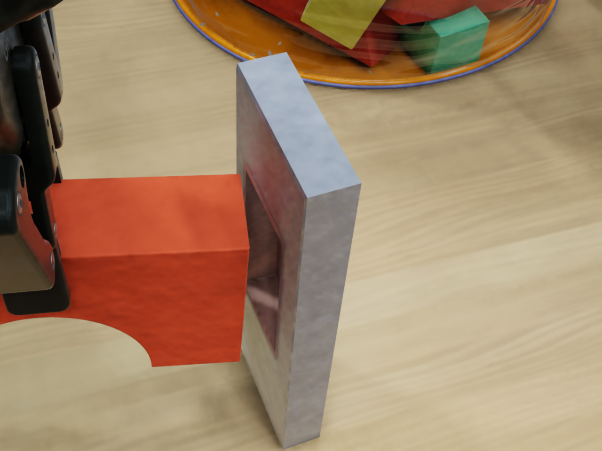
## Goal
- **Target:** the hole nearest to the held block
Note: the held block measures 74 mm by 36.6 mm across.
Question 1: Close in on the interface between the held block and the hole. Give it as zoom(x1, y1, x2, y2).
zoom(0, 90, 310, 400)
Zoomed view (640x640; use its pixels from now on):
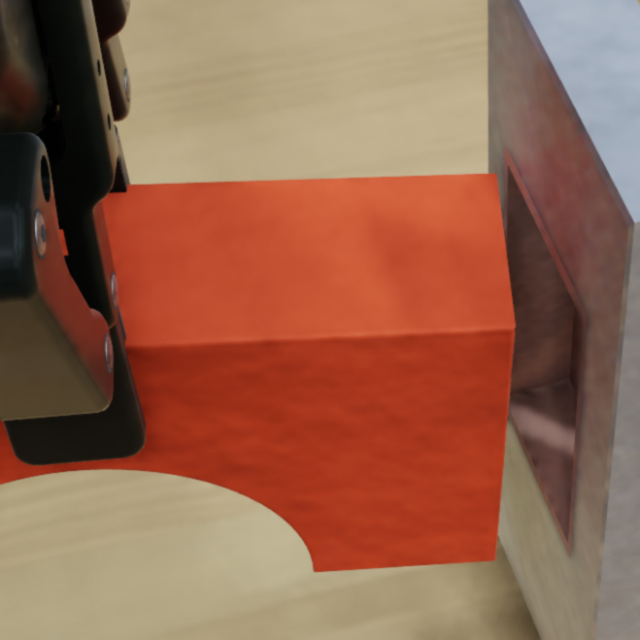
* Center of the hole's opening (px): (539, 363)
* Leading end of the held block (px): (496, 375)
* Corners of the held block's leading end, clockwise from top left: (496, 171), (516, 329), (496, 562), (480, 413)
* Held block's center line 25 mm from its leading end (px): (363, 382)
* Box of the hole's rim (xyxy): [505, 164, 582, 543]
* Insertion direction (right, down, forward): [0.93, -0.26, 0.27]
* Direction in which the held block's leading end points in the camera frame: [0.99, -0.04, 0.16]
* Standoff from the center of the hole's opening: 8.8 mm
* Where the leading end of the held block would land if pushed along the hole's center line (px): (539, 363)
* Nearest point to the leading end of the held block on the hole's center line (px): (496, 376)
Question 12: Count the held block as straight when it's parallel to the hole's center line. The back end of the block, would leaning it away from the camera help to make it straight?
No
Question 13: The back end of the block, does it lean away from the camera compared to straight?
Yes
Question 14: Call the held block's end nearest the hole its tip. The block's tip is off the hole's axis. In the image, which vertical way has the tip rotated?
Down
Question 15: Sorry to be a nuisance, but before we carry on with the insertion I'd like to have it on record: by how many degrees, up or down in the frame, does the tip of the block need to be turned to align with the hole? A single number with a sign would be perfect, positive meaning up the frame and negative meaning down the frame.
+13°
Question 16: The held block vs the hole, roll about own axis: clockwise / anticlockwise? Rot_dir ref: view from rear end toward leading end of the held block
Anticlockwise
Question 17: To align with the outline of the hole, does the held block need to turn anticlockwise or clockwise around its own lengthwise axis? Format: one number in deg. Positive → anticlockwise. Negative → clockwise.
-2
